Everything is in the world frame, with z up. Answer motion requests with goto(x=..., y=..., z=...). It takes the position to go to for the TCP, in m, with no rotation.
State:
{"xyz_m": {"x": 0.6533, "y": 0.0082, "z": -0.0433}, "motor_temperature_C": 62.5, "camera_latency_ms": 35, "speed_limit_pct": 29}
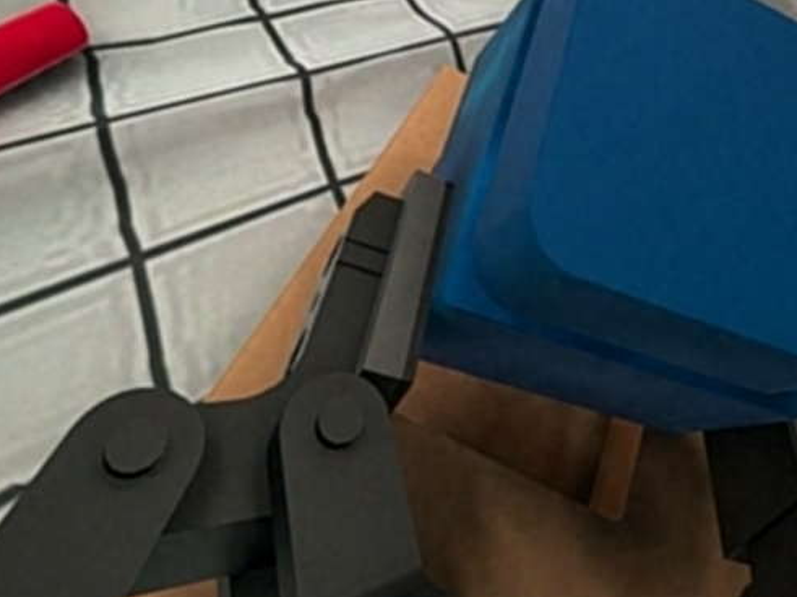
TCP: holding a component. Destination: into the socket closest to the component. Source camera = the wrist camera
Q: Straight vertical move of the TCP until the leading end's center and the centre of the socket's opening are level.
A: goto(x=0.6533, y=0.0082, z=-0.0590)

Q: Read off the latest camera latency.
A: 35 ms
